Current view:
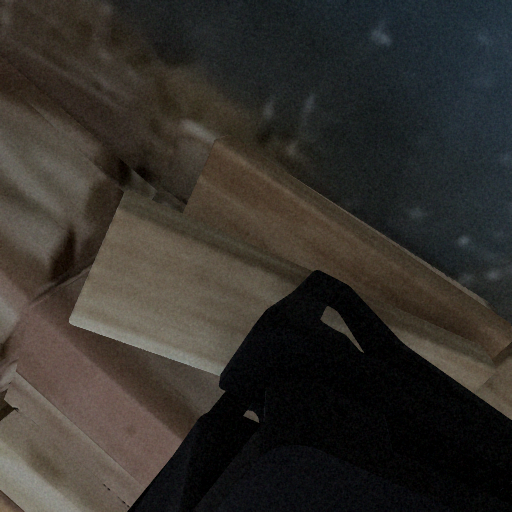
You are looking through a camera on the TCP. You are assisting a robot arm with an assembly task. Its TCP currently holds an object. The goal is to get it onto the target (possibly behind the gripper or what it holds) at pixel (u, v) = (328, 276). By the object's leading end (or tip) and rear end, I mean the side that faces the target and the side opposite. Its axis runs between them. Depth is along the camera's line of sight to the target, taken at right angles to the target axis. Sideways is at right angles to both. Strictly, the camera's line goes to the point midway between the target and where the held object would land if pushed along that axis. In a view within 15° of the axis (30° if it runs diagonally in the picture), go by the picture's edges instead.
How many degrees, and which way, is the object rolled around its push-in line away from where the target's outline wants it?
1.8° clockwise.

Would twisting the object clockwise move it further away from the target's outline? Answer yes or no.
Yes

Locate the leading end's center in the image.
[292, 323]

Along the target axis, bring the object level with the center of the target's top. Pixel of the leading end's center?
[323, 276]

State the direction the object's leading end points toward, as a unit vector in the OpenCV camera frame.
[-0.05, -0.52, 0.85]

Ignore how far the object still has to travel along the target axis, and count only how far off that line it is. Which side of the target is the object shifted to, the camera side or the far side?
The far side, 2 mm.

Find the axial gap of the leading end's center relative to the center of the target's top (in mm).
41 mm

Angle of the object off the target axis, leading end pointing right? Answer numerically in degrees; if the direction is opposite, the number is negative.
-26.6

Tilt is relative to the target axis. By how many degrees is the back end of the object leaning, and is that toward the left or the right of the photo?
26.6°, toward the right.

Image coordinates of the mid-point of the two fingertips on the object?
[293, 331]
